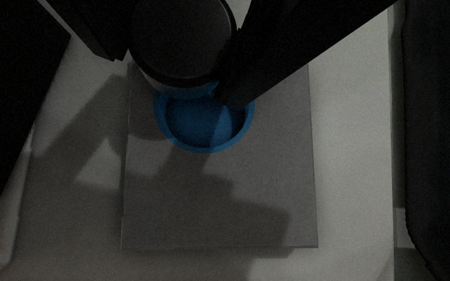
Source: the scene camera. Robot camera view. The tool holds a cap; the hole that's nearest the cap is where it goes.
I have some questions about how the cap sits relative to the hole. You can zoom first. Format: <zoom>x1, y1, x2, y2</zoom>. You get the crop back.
<zoom>110, 0, 320, 210</zoom>
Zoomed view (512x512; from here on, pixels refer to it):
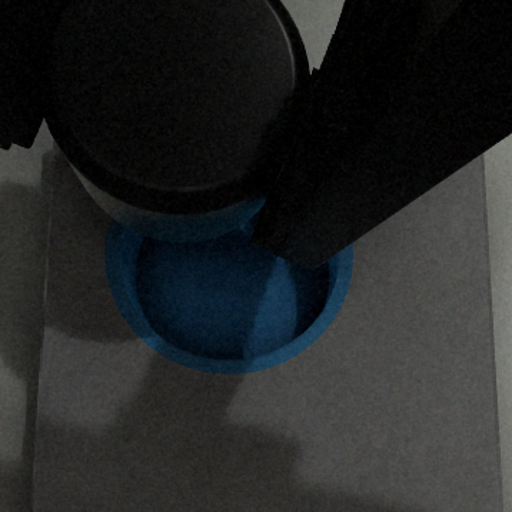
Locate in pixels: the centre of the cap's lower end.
(180, 136)
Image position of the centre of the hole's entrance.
(230, 251)
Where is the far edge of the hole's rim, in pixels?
(209, 150)
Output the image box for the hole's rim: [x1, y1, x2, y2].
[119, 148, 339, 360]
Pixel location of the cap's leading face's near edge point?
(200, 241)
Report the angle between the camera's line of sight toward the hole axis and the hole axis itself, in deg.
18
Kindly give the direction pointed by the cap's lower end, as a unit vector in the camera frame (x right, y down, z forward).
[-0.15, 0.01, 0.99]
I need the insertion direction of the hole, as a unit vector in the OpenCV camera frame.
[-0.04, 0.16, 0.99]
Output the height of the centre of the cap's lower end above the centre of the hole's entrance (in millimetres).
7
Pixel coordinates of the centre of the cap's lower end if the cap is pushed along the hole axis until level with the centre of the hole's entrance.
(185, 157)
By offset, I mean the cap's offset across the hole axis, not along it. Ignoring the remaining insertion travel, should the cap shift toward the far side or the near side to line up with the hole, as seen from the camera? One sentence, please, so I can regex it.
It should shift toward the near side.
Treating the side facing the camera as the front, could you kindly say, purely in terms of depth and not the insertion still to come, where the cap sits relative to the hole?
Behind it
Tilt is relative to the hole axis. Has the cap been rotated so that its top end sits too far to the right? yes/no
yes
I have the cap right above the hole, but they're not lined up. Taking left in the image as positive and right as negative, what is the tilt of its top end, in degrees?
-4°
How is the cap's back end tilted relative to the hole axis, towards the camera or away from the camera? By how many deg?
10° towards
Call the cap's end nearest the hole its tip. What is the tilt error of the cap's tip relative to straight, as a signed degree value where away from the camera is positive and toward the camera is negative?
+10°
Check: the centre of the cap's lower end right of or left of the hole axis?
left
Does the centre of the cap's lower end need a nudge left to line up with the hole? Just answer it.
no
